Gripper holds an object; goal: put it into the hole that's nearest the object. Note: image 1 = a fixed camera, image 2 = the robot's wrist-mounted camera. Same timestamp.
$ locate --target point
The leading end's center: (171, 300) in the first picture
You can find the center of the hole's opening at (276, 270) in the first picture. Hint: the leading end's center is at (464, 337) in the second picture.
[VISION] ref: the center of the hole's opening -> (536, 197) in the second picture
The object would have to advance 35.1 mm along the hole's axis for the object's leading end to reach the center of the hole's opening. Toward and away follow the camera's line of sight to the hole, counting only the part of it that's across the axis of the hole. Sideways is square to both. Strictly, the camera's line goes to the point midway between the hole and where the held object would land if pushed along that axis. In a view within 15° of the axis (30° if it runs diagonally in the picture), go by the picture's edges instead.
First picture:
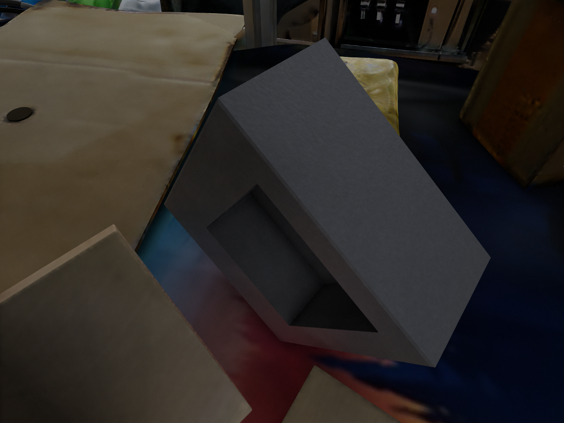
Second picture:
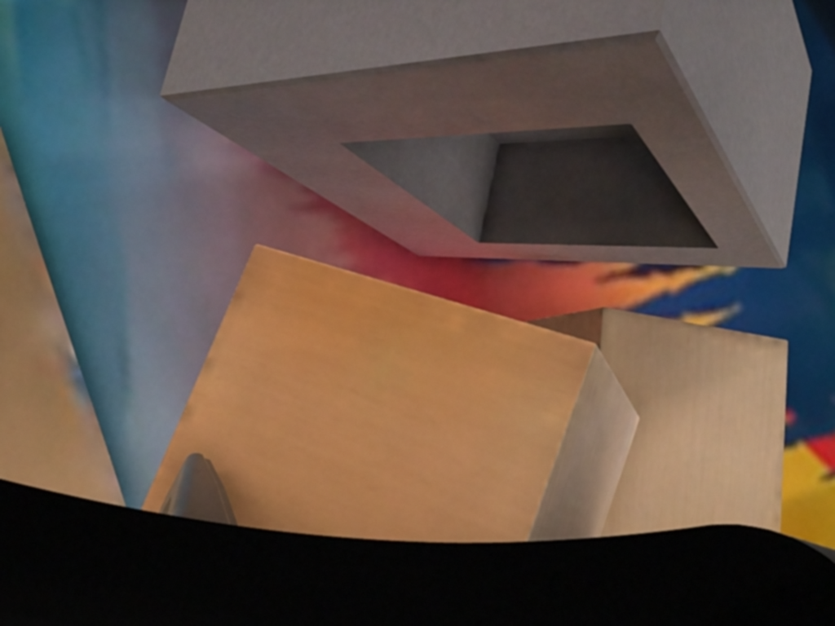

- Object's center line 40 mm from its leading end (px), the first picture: (46, 395)
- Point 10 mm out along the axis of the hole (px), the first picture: (258, 288)
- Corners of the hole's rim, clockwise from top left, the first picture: (205, 227), (257, 183), (378, 332), (289, 325)
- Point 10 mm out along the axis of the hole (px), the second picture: (527, 242)
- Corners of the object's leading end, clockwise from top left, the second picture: (254, 242), (597, 343), (640, 417), (387, 334)
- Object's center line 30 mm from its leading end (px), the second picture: (405, 494)
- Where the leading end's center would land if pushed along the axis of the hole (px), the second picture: (501, 160)
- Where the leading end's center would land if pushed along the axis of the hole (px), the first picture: (246, 233)
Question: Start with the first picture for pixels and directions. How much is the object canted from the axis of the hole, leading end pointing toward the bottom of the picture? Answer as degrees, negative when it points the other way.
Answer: 5
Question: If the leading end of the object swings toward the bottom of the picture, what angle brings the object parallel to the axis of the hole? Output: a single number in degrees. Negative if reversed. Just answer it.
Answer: -5
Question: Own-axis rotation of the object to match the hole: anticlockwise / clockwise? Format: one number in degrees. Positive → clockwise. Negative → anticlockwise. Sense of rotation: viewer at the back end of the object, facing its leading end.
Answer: -12
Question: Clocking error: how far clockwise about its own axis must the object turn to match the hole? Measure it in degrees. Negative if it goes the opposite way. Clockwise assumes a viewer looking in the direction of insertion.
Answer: -12
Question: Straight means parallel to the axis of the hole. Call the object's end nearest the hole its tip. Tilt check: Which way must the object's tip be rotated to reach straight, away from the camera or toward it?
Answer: The tip must be rotated 7° away from the camera.
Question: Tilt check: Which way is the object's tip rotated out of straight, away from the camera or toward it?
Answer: The tip is rotated 7° toward the camera.
